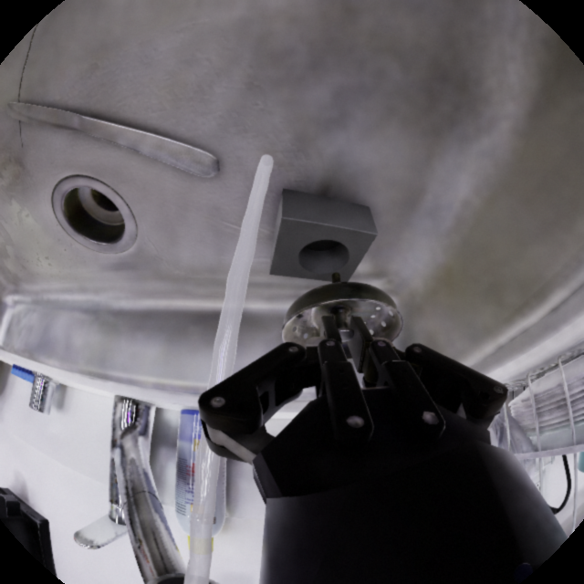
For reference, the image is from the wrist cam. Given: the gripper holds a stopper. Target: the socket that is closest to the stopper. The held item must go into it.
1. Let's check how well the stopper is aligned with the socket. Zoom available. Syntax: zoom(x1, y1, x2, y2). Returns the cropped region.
zoom(260, 200, 410, 350)
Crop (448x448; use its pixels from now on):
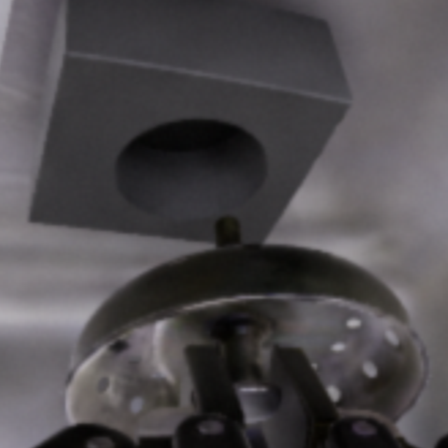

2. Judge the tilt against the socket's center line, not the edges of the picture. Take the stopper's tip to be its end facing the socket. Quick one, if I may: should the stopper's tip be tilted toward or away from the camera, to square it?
Toward

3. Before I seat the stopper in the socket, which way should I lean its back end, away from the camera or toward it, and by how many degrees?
Away from the camera, by 5.2 degrees.

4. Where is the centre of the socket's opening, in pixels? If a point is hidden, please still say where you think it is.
(191, 172)

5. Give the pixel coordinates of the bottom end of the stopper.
(226, 222)

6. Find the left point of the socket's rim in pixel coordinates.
(114, 181)

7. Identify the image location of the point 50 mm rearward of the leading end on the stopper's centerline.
(247, 397)

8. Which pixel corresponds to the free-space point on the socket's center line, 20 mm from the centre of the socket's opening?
(197, 233)

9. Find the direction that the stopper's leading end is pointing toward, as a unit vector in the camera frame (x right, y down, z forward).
[0.01, -0.79, 0.61]

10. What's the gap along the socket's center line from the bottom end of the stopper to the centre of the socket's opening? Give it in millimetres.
18.2 mm

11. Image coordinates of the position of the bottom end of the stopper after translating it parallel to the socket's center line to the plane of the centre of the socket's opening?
(219, 167)

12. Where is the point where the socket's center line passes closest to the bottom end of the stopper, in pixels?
(197, 227)
